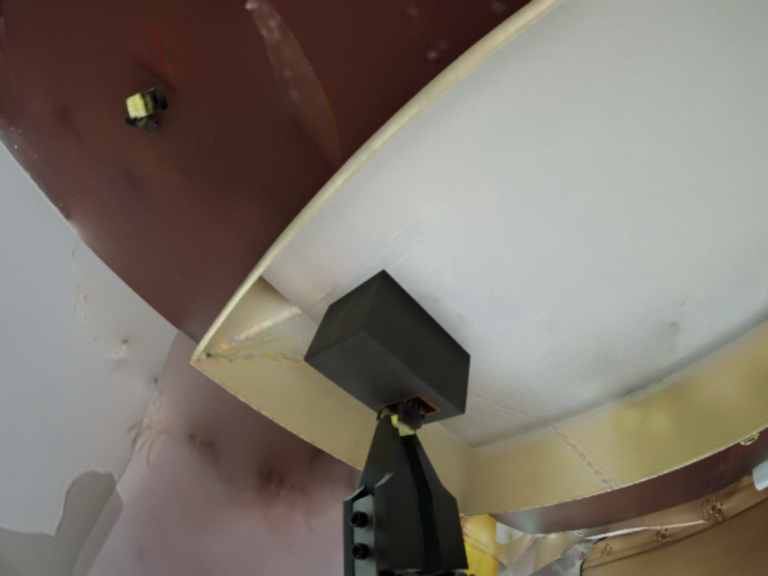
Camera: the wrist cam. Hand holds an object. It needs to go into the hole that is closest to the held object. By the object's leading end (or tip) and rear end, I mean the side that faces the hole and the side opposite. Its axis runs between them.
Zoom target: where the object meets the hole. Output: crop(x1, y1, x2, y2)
crop(340, 360, 450, 470)
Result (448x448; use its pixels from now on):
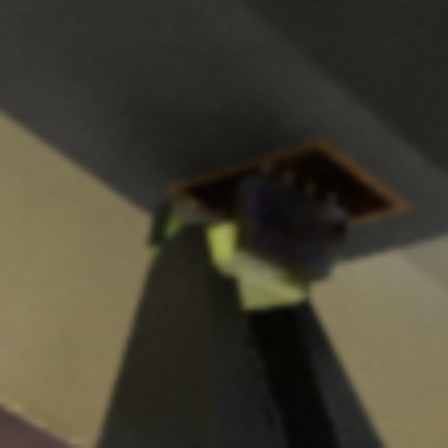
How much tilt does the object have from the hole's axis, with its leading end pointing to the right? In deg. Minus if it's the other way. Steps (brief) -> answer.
Leading end at [254, 192]
10 mm back along its center line: [233, 290]
If it were straight, that would be at [232, 285]
The difference has a component of 1.8 px to the right
At about 11.06 px/mm, that's 1.8 / 11.06 = 0.2 mm
Its rear end leans asin(0.2 / 10) = 1° that way, so its leading end points to the left
=> -1
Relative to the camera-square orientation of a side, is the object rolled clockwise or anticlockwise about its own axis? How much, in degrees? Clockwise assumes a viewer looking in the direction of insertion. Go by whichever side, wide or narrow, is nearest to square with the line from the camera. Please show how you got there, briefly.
Across its leading end, its midline runs from [219, 176] to [288, 208]
Square to the camera, that would run from [210, 183] to [297, 201]
So it's rolled about 34° clockwise
=> 34° clockwise
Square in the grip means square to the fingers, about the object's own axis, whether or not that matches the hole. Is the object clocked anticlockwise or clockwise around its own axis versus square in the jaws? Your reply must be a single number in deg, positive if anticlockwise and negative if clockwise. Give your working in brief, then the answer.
Across its leading end, its midline runs from [219, 176] to [288, 208]
Square in the fingers, that would run from [221, 175] to [285, 209]
So it's rolled about 5° anticlockwise
=> 5
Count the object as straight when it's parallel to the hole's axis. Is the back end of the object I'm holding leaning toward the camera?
No.
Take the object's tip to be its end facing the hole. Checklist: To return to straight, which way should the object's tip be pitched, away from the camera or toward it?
The tip should be pitched 8° away from the camera.
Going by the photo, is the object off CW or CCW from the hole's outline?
It's off 8° CCW.
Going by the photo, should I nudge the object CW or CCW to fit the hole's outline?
Nudge it 8° CW.
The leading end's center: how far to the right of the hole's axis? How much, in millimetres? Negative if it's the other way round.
-3.2
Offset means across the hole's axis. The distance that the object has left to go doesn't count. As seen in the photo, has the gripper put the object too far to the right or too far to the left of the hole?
It has put it too far to the left.
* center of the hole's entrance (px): [287, 198]
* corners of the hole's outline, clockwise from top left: [180, 189], [317, 147], [396, 206], [259, 244]
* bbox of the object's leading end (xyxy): [175, 160, 336, 221]
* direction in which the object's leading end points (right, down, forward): [0.21, -0.74, 0.64]
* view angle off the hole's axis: 61°
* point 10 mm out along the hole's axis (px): [266, 289]
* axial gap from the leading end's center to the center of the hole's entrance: 1.4 mm
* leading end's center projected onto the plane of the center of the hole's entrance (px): [257, 180]
